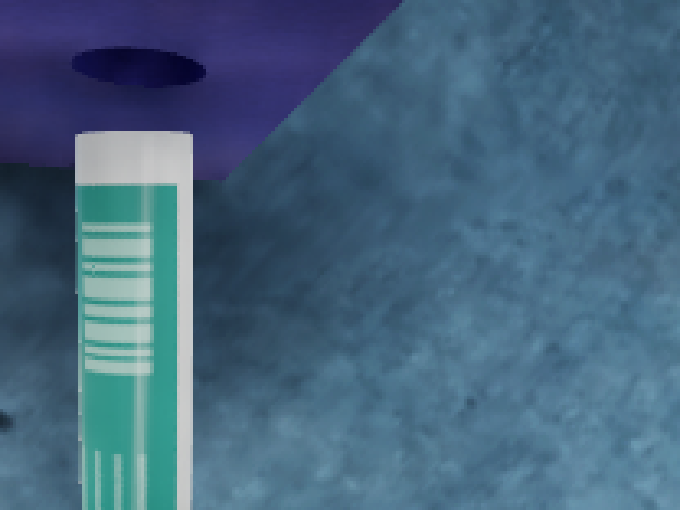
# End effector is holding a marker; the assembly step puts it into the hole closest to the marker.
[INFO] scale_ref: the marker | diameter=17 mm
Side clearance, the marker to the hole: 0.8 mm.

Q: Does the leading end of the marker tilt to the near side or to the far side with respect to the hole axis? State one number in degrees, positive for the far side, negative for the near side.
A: -8.9
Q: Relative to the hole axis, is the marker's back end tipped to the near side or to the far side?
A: Far side
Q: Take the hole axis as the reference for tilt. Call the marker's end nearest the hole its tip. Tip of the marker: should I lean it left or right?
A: Right.
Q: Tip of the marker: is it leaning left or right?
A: Left.
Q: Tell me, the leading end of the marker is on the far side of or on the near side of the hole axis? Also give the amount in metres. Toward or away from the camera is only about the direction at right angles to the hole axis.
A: Far side, 0.012 m
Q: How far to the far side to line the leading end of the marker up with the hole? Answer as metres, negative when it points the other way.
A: -0.012
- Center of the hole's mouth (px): (138, 68)
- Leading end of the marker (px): (134, 133)
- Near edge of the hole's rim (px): (139, 47)
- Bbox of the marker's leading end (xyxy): [75, 129, 192, 137]
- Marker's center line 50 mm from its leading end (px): (136, 466)
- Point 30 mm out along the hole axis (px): (121, 287)
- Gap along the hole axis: 0.007 m
